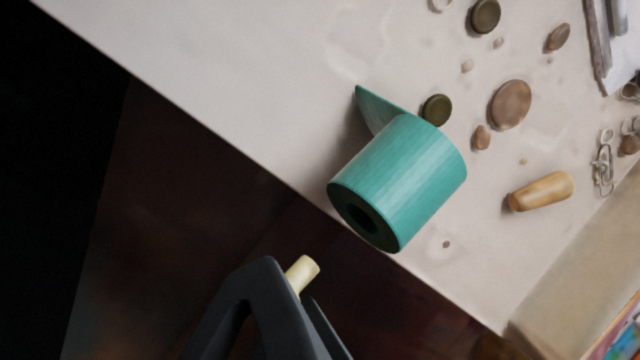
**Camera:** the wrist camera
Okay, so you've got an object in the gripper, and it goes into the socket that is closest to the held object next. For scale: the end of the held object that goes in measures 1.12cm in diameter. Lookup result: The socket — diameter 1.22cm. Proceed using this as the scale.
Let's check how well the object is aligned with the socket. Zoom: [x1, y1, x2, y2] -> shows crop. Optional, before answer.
[270, 170, 430, 330]
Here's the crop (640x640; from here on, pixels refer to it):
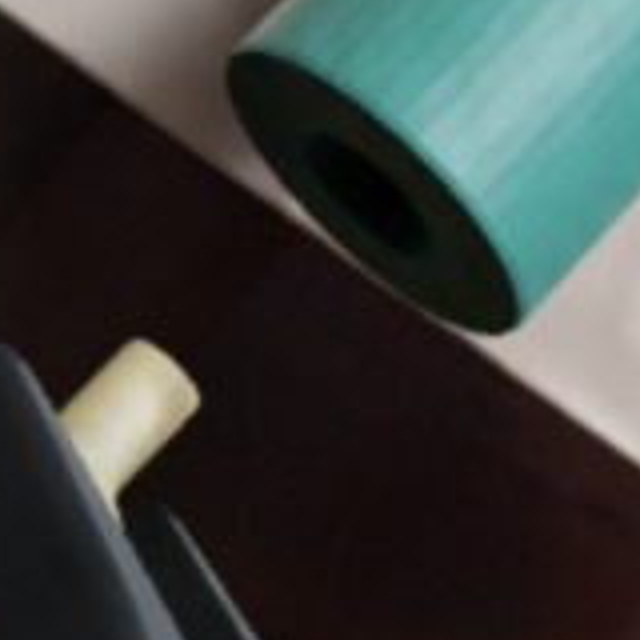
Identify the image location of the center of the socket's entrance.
[367, 195]
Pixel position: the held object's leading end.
[169, 368]
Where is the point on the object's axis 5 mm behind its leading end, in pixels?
[119, 419]
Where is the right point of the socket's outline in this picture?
[430, 256]
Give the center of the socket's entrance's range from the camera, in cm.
17.1 cm
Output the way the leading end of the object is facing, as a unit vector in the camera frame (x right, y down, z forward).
[0.68, -0.66, 0.33]
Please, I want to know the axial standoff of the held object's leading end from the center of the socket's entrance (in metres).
0.0179
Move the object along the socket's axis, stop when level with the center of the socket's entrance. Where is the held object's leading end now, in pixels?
[340, 192]
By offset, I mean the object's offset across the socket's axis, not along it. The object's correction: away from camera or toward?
Toward the camera.
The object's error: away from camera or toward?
Away from the camera.
